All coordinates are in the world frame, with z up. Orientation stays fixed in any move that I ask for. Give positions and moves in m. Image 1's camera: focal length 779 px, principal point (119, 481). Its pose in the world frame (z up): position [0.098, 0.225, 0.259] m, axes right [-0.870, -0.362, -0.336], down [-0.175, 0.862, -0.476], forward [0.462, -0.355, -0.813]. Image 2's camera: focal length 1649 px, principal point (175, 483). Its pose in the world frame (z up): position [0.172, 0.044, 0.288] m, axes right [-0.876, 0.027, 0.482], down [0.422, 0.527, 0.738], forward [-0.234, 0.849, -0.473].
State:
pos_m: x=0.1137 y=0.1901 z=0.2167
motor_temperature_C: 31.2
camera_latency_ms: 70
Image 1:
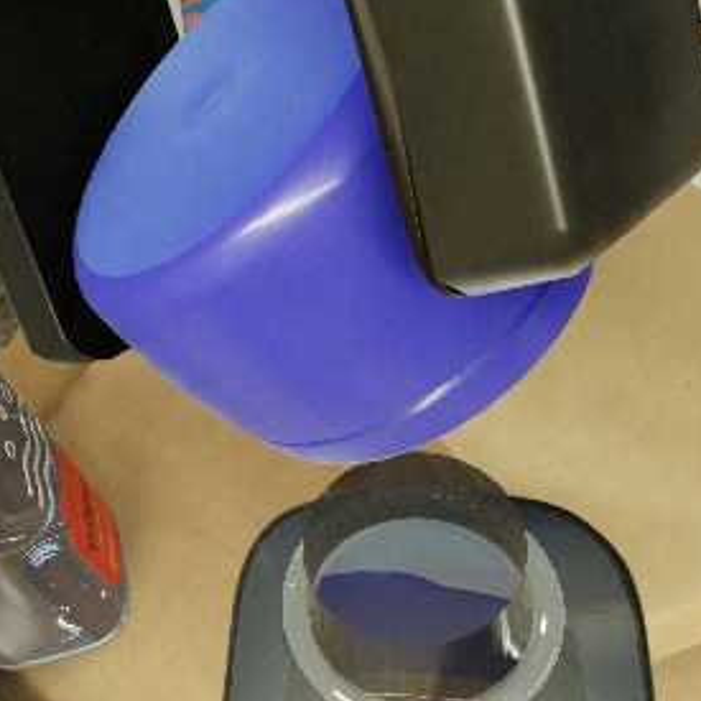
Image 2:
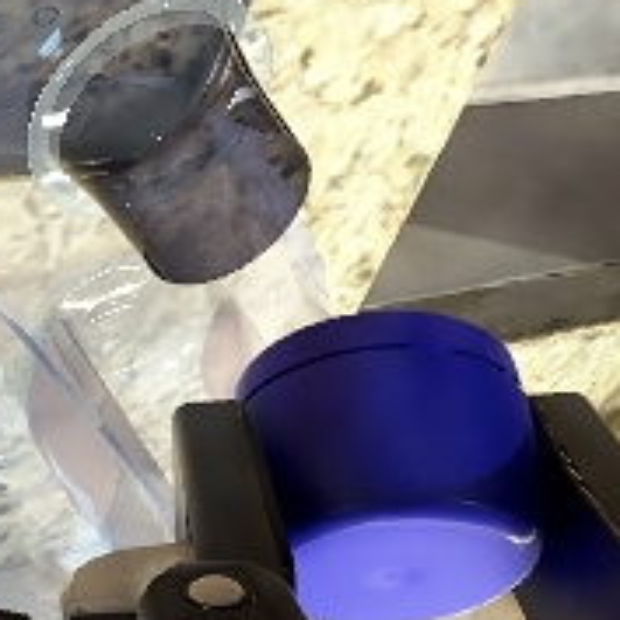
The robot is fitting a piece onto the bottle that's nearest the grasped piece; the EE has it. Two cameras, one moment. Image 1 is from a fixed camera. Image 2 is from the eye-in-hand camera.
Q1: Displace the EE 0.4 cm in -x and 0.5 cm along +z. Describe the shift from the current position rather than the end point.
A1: x=-0.0040 y=0.0000 z=0.0050
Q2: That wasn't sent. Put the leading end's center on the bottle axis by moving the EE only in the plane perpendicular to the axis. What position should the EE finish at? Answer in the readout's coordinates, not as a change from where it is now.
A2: x=0.1126 y=0.1959 z=0.2167
